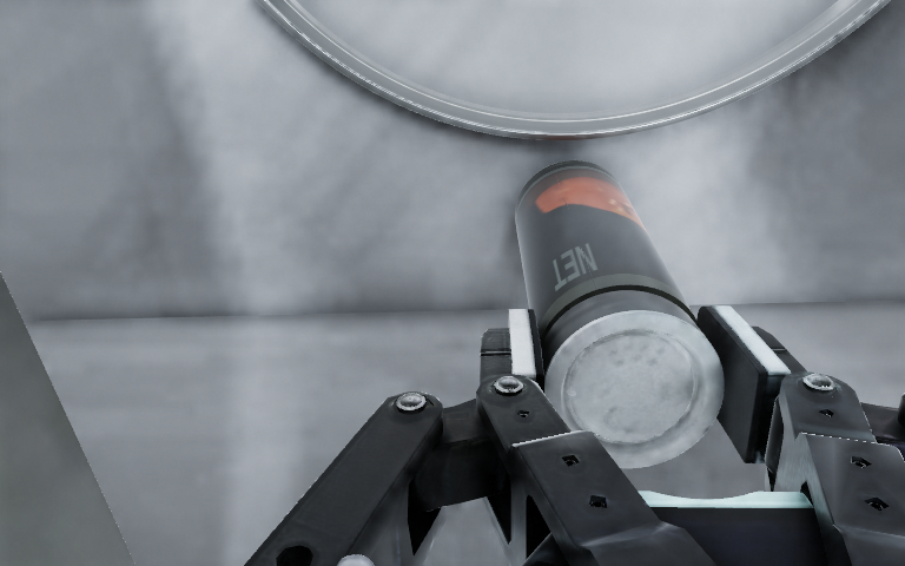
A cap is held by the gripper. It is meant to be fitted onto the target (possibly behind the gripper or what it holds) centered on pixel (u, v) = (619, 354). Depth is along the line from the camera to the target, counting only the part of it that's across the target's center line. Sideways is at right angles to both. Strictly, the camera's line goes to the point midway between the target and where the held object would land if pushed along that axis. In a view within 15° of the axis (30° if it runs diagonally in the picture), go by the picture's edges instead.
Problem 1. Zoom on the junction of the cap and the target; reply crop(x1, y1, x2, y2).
crop(480, 160, 810, 490)
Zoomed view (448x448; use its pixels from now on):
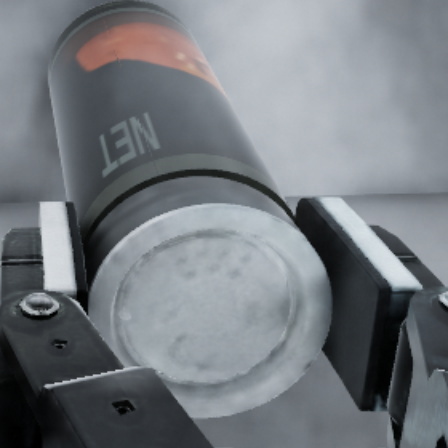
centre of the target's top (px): (189, 263)
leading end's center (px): (191, 280)
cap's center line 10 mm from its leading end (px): (203, 309)
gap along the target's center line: 4.6 mm
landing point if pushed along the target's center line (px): (186, 265)
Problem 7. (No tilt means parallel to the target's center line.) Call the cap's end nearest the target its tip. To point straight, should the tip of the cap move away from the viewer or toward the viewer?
toward
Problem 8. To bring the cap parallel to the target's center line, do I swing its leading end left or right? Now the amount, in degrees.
right, 3°
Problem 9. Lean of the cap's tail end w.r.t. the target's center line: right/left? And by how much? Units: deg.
right, 3°
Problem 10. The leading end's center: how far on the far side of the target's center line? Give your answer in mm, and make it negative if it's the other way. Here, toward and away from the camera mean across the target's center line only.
0.3
